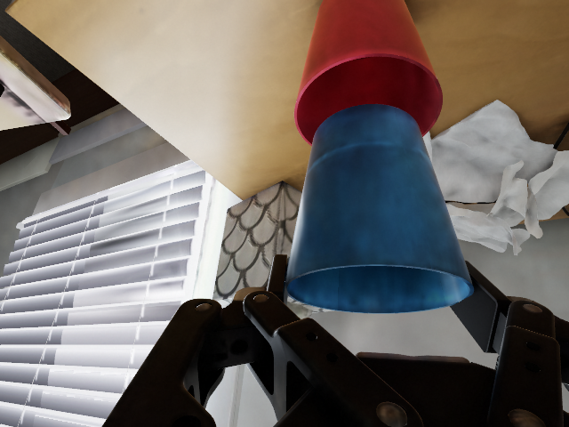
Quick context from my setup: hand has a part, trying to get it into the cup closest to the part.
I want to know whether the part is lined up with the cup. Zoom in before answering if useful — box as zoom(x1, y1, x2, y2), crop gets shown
zoom(170, 20, 510, 360)
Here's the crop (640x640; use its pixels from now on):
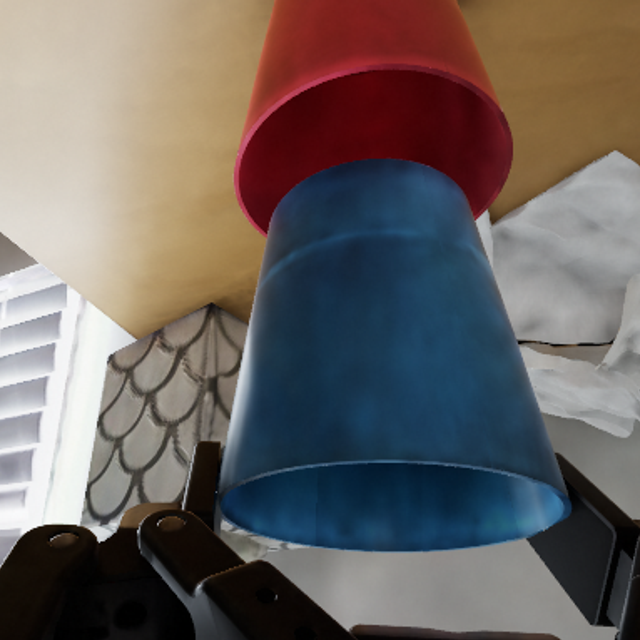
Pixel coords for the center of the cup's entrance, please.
(367, 182)
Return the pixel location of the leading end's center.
(366, 230)
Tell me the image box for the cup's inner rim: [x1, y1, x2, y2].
[239, 69, 507, 260]
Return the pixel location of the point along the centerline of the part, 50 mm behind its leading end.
(374, 385)
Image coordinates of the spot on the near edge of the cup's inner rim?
(361, 71)
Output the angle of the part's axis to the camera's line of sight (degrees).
50°
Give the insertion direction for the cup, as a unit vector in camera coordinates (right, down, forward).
[0.07, -0.88, 0.46]
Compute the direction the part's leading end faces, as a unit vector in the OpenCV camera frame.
[0.07, -0.88, 0.47]
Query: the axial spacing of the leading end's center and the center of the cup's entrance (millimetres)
11.0 mm
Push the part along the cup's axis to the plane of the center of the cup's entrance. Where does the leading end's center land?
(364, 201)
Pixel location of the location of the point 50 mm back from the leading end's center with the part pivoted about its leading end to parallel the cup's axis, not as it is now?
(374, 385)
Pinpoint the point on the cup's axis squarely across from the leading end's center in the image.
(368, 211)
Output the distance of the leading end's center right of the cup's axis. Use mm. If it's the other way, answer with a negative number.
-1.0
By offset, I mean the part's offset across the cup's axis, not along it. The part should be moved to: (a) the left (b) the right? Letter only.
b
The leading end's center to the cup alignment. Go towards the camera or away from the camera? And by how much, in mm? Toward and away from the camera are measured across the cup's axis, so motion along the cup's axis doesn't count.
Towards, 7.9 mm
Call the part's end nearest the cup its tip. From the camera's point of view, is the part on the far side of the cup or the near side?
The far side
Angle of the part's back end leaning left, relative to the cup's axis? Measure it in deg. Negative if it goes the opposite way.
0
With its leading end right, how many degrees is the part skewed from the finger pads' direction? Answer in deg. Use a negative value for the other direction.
1
